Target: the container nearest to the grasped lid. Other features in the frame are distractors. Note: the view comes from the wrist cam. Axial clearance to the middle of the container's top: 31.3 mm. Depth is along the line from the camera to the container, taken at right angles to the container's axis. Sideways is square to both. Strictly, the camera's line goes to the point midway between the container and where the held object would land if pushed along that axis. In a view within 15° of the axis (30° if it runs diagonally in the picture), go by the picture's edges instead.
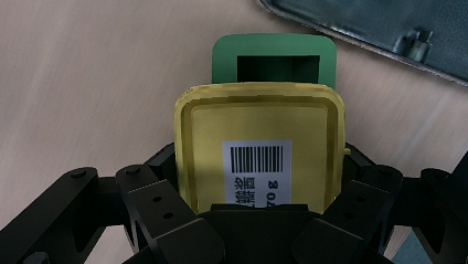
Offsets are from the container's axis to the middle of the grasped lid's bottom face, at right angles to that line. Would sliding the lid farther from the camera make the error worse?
Yes
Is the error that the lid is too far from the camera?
Yes
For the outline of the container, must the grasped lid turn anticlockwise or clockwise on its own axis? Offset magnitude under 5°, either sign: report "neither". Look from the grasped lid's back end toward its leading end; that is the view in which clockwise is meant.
neither
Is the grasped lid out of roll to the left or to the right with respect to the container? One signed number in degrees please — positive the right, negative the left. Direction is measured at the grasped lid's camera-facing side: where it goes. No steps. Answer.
-1
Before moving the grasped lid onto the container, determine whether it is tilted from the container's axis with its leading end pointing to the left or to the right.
right
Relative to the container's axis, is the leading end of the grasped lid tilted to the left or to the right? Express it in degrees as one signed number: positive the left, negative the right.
-9
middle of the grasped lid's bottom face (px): (263, 176)
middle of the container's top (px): (275, 111)
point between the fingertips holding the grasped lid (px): (260, 145)
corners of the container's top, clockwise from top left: (207, 33), (339, 32), (329, 173), (215, 185)
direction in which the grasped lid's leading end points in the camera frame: [-0.02, -0.28, 0.96]
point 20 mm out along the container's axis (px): (285, 123)
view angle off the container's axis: 22°
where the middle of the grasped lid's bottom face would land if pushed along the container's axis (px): (252, 148)
